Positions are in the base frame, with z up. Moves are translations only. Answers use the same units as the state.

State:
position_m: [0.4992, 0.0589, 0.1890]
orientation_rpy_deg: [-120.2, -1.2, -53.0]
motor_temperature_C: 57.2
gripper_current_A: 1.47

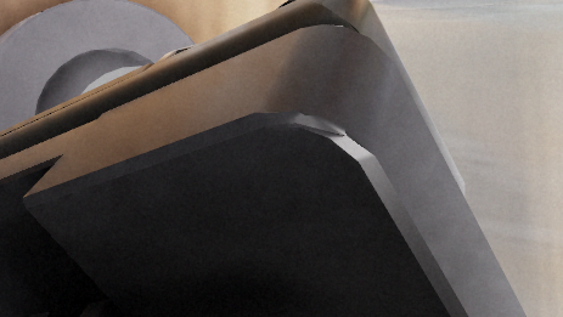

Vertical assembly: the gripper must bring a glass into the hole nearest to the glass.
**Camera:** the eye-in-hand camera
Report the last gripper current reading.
1.47 A
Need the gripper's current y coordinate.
0.0589 m
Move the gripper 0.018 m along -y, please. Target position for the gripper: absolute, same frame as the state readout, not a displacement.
[0.4992, 0.0409, 0.1890]
